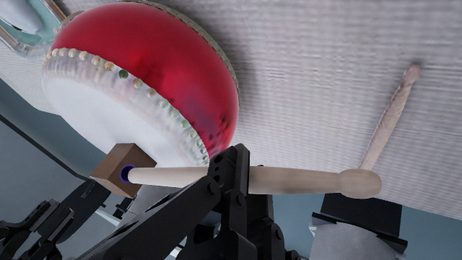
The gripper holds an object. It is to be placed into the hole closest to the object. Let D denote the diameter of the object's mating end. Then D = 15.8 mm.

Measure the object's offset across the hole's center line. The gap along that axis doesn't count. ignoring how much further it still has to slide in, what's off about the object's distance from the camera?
it's too close
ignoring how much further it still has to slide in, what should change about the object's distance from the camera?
make it farther
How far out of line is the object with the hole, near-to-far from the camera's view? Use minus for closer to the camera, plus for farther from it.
-2.5 mm
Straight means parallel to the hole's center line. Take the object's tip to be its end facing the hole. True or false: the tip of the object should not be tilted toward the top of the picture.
False
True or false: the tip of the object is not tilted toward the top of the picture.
True
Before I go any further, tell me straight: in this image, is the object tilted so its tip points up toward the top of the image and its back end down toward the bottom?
No
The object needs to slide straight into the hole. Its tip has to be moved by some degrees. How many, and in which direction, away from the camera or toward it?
8 degrees, toward the camera.
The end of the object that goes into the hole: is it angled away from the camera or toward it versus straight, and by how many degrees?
Away from the camera, 8°
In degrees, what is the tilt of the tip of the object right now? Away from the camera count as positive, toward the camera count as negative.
+8°
